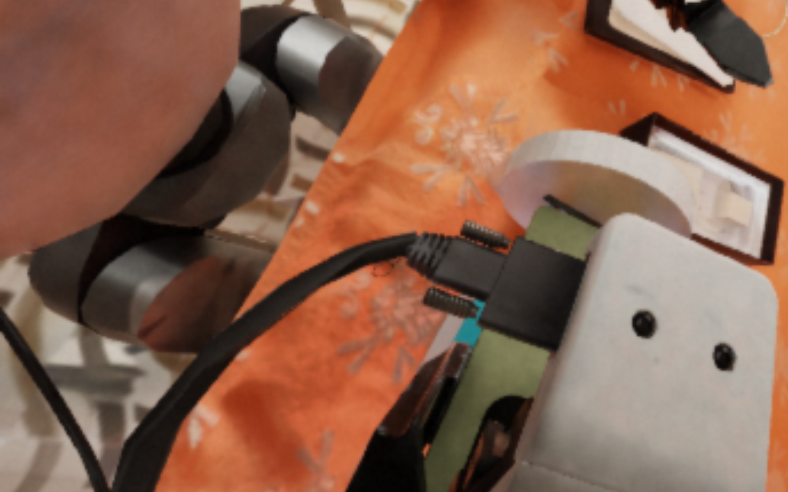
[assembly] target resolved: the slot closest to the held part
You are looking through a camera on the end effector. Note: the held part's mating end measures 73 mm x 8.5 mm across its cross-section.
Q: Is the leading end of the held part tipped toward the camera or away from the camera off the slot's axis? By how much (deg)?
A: away, 12 degrees
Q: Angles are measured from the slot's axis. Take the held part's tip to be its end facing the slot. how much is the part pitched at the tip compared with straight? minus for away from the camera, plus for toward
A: -12°
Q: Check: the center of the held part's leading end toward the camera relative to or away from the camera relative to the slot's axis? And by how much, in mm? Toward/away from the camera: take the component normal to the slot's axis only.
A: Hard to tell from this view: somewhere between 15.0 mm toward and 1.0 mm toward. A closer look or another angle would help.
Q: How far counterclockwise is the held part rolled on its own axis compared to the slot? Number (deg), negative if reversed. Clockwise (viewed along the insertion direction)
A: +15
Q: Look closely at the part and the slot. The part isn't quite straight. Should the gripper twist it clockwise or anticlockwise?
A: clockwise
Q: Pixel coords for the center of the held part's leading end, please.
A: x=589, y=227
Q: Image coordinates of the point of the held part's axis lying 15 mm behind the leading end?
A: x=584, y=245
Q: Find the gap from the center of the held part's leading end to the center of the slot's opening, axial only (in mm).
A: 5.7 mm
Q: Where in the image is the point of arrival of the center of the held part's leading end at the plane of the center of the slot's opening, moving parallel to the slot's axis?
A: x=592, y=220
